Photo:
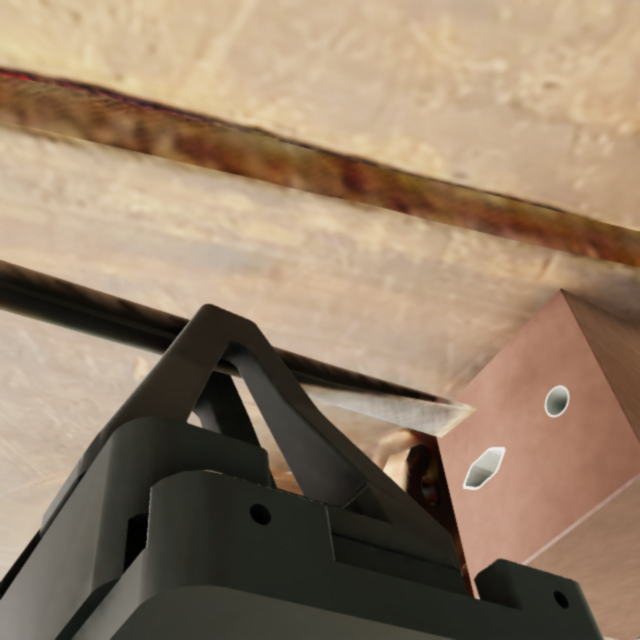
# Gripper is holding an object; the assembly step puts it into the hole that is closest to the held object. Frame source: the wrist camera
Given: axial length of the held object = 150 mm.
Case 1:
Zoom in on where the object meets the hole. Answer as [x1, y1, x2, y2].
[300, 310, 620, 630]
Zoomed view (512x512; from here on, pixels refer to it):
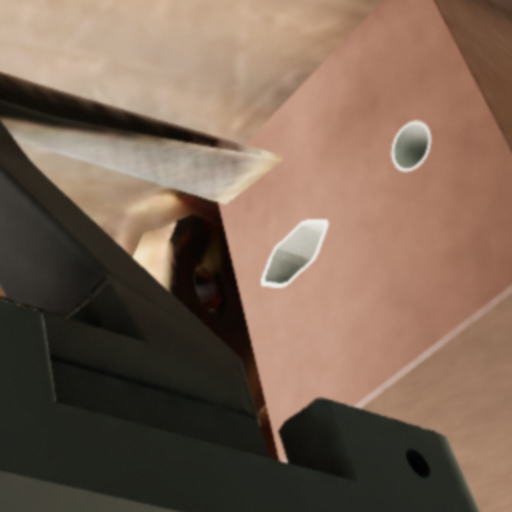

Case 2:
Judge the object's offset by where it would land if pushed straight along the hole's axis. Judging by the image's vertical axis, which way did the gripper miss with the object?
Up

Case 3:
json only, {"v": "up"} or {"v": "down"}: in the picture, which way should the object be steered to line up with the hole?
{"v": "down"}

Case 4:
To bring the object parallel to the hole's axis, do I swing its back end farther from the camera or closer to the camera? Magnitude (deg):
Farther, 7°

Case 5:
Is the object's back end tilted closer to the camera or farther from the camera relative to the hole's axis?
Closer

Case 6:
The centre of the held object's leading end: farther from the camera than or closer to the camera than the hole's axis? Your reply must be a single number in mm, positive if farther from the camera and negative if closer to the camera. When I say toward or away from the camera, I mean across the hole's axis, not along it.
-6

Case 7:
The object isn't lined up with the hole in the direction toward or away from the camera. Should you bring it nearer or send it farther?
Farther
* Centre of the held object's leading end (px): [252, 180]
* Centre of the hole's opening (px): [293, 253]
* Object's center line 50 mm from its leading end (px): [31, 113]
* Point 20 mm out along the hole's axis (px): [211, 225]
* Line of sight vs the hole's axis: 53°

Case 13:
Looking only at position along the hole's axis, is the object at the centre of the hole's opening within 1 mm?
No
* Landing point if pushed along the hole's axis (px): [328, 208]
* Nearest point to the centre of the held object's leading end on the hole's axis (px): [218, 227]
